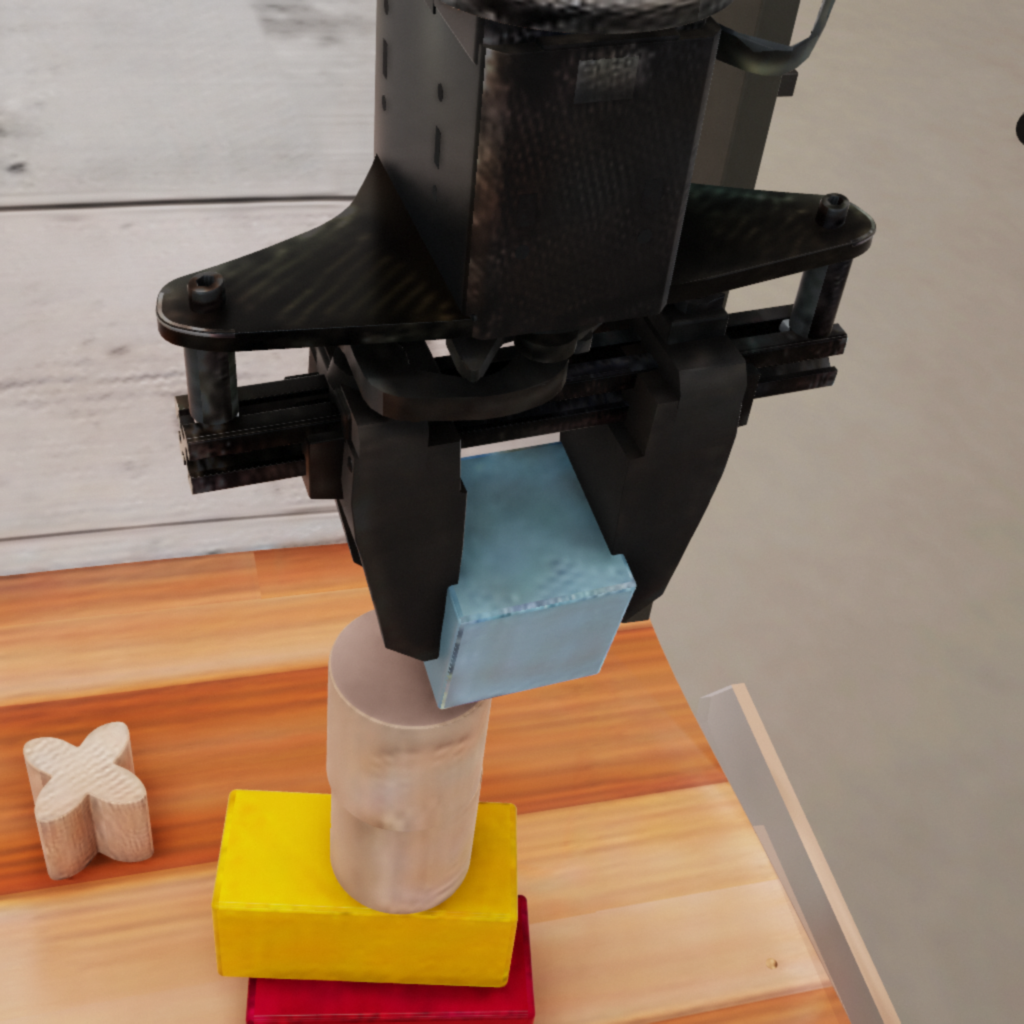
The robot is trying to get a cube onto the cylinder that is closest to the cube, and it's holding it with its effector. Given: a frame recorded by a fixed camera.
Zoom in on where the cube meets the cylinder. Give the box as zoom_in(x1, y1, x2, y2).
zoom_in(280, 350, 760, 830)
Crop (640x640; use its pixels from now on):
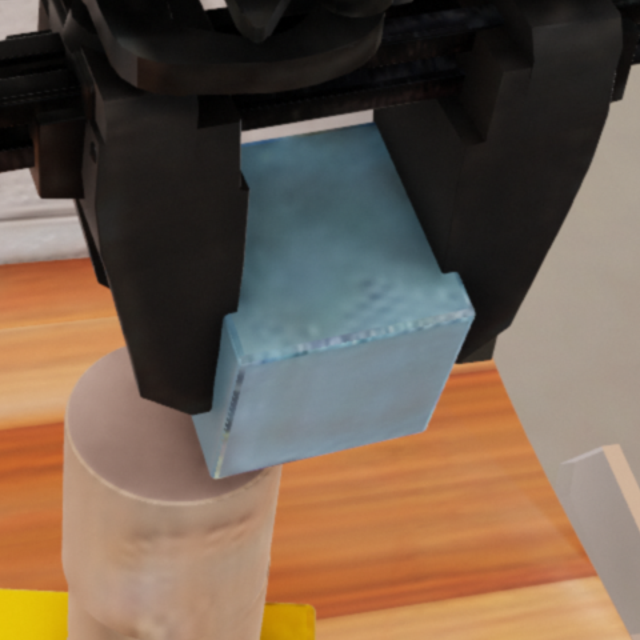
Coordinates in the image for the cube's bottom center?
[285, 358]
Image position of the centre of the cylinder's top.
[176, 415]
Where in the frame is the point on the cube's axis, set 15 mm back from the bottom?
[302, 294]
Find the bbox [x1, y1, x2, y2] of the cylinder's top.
[65, 335, 286, 503]
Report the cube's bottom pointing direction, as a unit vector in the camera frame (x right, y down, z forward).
[-0.15, 0.59, 0.80]
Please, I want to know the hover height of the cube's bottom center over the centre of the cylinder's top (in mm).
8
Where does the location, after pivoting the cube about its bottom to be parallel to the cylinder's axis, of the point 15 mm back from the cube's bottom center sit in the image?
[296, 276]
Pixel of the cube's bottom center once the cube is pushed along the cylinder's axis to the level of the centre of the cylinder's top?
[280, 399]
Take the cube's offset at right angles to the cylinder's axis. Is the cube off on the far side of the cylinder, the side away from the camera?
Yes
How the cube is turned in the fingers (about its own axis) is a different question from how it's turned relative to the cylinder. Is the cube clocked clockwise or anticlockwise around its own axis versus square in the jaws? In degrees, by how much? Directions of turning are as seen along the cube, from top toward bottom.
1° clockwise
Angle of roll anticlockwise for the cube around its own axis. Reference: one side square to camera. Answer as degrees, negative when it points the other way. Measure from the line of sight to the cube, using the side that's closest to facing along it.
30
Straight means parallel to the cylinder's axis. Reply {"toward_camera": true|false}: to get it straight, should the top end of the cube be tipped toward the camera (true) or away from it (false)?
{"toward_camera": false}
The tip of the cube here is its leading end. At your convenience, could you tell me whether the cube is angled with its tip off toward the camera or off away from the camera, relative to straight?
Away
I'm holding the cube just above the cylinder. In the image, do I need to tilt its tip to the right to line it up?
Yes
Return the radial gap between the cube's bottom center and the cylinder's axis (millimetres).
14
